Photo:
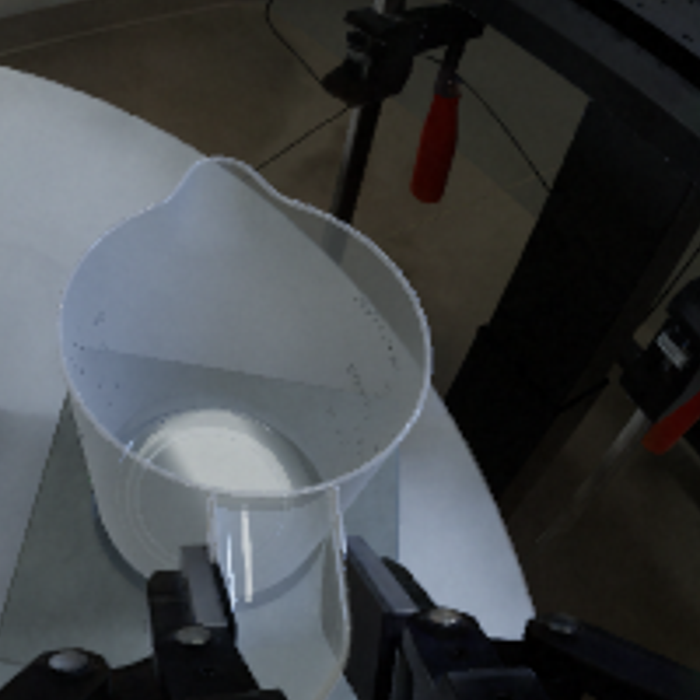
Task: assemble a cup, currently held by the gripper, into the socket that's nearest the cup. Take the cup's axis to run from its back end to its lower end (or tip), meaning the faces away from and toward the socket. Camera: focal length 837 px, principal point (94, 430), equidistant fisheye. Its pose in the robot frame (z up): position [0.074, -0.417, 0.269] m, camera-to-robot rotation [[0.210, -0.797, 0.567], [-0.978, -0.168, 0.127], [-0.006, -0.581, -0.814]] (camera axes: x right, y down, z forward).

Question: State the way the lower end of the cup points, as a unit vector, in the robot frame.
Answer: [0.09, 0.00, -1.00]

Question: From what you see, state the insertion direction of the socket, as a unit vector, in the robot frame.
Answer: [0.00, 0.00, -1.00]

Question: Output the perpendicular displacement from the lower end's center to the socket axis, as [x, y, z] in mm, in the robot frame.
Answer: [3.7, -0.5, 0.0]

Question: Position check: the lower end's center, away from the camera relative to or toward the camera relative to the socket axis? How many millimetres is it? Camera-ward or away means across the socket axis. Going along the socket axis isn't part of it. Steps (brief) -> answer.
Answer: Lower end at (211, 498), socket at (211, 502)
Gap along the axis ≈ 8.4 mm
Pushed straight in, it lands at (208, 512)
Its miss has a component of 10.4 px toward the camera
Scale that way ≈ 2.77 px/mm
Offset = 10.4 / 2.77 = 3.8 mm
Answer: 3.8 mm toward

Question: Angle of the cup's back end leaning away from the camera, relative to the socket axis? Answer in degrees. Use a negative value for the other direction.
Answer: -5

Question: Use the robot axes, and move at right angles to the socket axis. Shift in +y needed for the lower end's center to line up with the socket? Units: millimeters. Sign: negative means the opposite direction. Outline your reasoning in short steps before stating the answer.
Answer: Move right ≈ 0.3 mm, along [-0.05, -1.00, 0.00]
Move away from the camera ≈ 3.7 mm, along [1.00, -0.05, 0.00]
y: 0.3 × -1.0 + 3.7 × -0.05 = -0.5 mm
Answer: -0.5

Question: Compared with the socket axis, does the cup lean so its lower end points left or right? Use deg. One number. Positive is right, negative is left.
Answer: 0

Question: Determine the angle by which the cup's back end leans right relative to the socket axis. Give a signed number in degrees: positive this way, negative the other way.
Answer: 0

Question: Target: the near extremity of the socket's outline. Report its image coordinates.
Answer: (187, 610)

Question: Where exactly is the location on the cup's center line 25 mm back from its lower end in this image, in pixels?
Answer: (219, 458)

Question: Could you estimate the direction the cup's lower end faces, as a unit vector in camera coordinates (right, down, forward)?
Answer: [0.03, 0.51, 0.86]

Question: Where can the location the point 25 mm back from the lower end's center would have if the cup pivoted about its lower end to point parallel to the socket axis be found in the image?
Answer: (221, 451)
